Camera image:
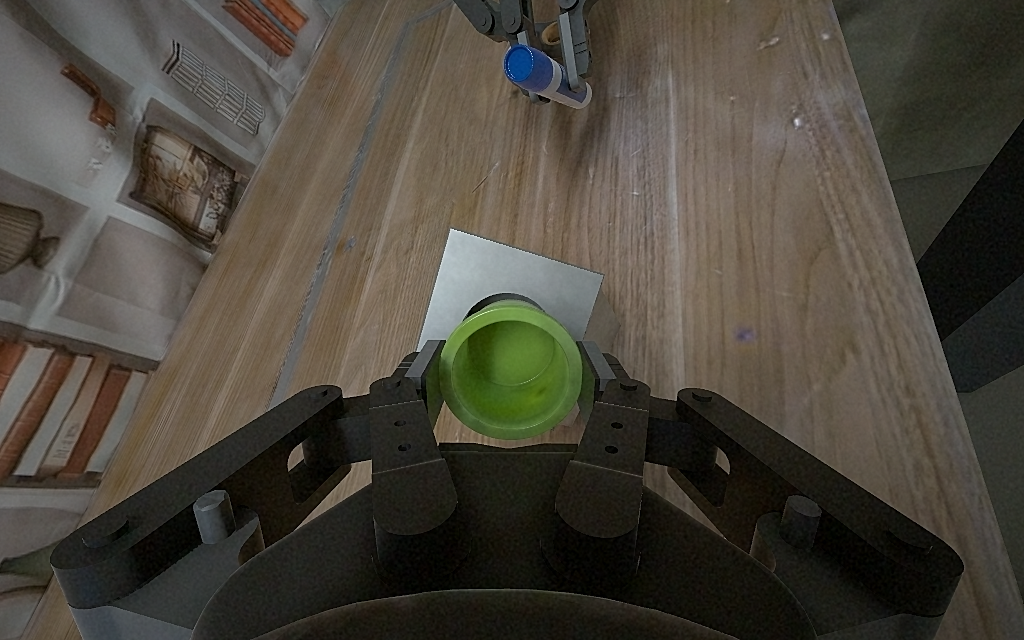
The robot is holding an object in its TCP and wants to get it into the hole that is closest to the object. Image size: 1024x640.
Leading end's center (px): (511, 343)
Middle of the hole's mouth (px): (506, 341)
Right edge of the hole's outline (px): (555, 341)
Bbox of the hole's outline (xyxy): [458, 293, 554, 388]
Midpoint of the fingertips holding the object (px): (510, 367)
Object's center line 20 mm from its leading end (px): (510, 361)
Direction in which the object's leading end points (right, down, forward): [0.00, -0.28, 0.96]
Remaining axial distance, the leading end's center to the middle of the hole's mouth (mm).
Can't tell exactly from nearly end-on: about 0 to 10 mm. A look from the side would settle it.
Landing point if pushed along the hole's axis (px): (510, 341)
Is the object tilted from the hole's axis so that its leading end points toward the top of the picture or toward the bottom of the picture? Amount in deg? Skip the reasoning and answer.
Up, 9°
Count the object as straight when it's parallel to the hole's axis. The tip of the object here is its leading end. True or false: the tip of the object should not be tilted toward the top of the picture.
True
